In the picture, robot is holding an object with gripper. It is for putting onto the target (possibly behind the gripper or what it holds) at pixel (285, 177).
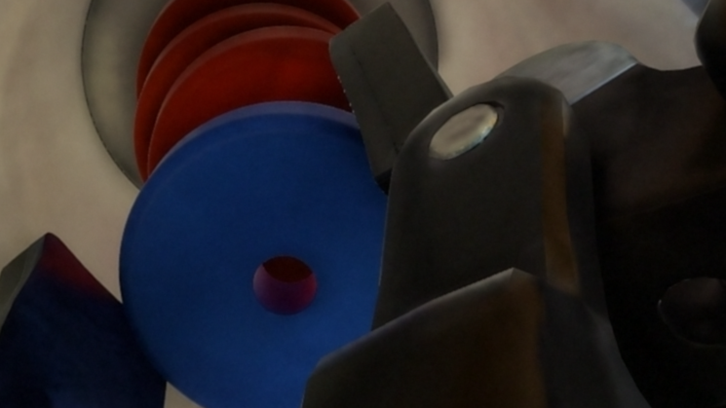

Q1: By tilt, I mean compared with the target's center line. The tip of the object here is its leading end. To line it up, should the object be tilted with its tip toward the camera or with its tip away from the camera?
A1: Tilt it 6° with its tip toward the camera.
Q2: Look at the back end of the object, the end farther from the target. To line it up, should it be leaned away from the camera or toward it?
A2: Away
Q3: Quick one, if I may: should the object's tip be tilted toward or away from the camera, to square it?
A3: Toward
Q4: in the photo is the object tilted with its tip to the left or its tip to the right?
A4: right
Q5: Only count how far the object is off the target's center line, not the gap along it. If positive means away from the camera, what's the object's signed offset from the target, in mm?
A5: +2.2 mm
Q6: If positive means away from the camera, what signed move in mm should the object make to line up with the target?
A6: -2.2 mm
